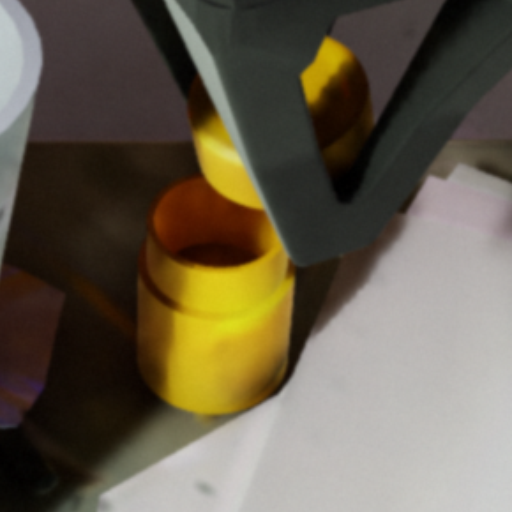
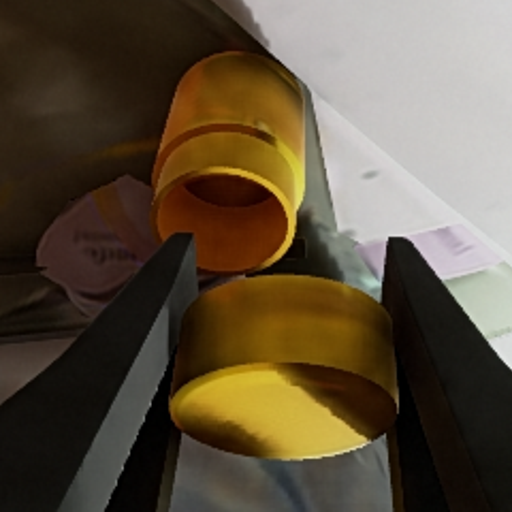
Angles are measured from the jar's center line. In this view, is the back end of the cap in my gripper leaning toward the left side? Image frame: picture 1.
Yes

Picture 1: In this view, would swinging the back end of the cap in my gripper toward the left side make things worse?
Yes

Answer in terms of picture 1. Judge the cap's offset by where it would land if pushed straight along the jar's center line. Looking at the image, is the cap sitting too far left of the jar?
No

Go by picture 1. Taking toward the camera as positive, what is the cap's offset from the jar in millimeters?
7 mm

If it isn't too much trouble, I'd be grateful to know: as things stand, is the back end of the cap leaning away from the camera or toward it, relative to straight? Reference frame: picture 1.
Toward
